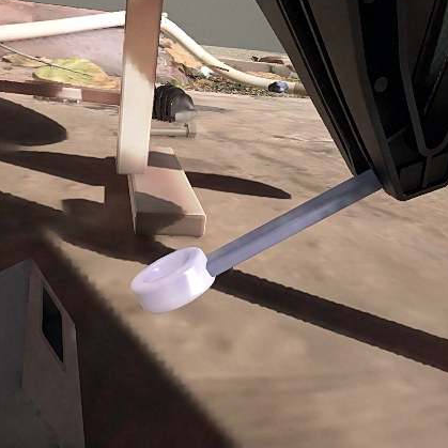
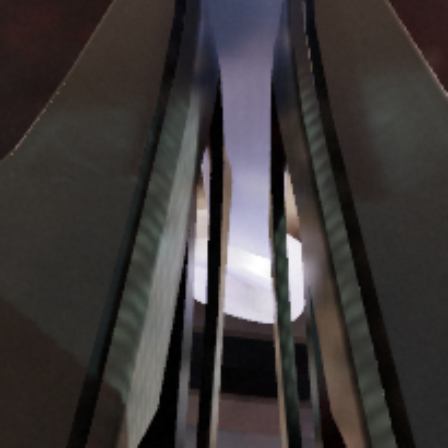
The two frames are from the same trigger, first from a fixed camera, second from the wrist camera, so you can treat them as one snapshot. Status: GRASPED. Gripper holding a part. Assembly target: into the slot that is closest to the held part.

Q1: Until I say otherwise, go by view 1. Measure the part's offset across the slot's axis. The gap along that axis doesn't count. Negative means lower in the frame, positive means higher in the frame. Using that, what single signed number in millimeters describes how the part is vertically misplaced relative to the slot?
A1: -3.6 mm
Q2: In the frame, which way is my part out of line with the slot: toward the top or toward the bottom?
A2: bottom
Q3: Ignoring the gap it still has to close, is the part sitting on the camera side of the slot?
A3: No
